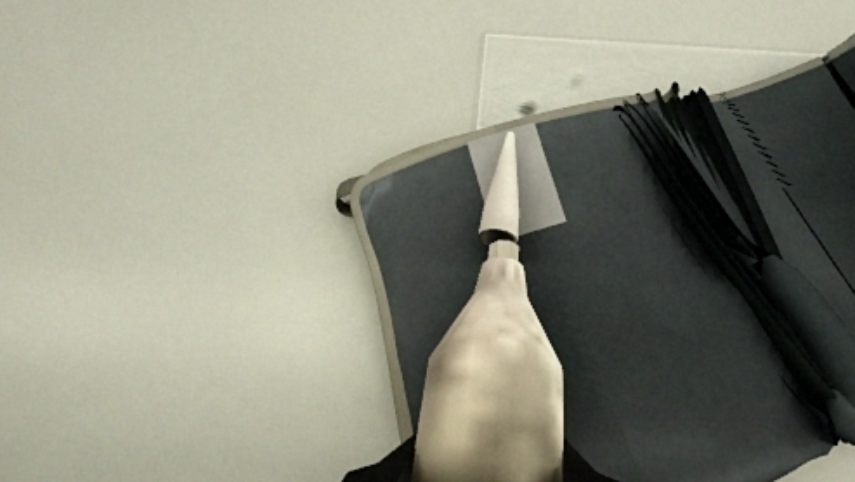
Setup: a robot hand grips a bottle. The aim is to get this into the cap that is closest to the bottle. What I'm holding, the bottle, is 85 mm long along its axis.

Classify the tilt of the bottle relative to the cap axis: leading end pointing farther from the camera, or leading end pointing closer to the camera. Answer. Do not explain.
farther

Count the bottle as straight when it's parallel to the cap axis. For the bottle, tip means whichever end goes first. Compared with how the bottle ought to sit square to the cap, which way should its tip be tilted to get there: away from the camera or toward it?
Toward it

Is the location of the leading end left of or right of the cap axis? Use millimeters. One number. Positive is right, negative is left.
2.9

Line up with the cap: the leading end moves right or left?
left

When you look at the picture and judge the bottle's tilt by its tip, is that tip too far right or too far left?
The tip is too far left.

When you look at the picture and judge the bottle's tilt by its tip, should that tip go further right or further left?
The tip should go further right.

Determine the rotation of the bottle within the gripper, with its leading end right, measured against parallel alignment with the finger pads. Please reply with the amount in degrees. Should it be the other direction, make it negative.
1.0

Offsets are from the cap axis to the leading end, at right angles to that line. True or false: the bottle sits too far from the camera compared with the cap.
False

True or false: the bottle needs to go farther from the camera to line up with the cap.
True

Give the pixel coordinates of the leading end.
(504, 248)

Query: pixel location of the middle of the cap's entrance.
(497, 238)

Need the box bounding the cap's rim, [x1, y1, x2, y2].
[481, 230, 514, 246]

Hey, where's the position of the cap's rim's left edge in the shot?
(480, 236)

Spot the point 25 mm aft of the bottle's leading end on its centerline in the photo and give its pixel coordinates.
(499, 308)

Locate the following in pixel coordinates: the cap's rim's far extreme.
(497, 246)

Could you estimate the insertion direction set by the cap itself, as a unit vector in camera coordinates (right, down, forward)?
[0.10, -0.94, 0.32]

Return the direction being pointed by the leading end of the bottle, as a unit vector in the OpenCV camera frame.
[0.05, -0.89, 0.45]

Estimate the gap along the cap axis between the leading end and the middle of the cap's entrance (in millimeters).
5.4

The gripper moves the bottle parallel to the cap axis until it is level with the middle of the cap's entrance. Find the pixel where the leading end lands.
(505, 236)
